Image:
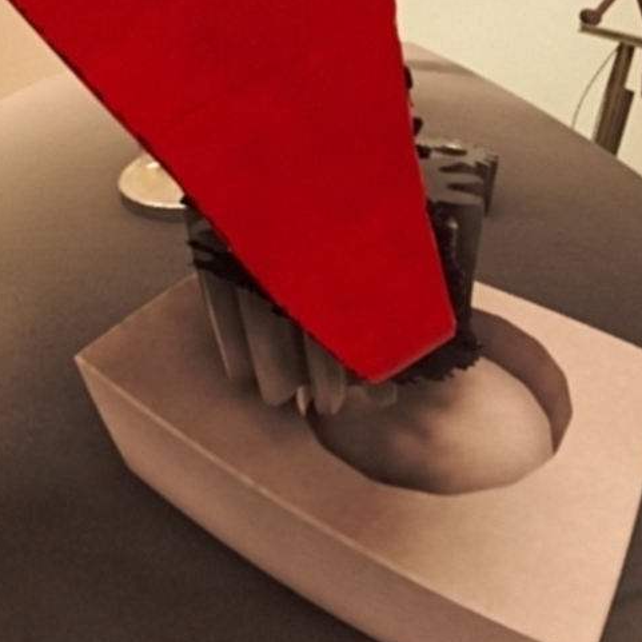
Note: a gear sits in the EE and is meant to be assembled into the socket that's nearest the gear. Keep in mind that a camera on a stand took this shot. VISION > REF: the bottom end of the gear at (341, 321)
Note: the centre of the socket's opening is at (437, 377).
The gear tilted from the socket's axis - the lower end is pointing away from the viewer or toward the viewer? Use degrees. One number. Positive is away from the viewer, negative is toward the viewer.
1
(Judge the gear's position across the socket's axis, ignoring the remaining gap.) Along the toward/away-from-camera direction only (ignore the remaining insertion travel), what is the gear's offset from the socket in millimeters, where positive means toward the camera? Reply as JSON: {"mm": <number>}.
{"mm": -9.9}
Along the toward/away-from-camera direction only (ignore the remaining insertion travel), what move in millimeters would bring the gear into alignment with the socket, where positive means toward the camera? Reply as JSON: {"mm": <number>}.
{"mm": 9.9}
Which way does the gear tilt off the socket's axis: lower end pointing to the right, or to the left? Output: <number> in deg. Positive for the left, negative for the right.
-3
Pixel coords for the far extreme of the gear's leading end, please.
(354, 257)
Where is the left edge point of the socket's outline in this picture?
(297, 370)
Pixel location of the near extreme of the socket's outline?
(444, 495)
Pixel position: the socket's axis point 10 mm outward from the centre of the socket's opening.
(445, 326)
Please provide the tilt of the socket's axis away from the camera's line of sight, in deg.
48°
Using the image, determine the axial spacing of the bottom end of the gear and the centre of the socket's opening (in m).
0.0025 m
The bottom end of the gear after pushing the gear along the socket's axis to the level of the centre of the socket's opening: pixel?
(341, 333)
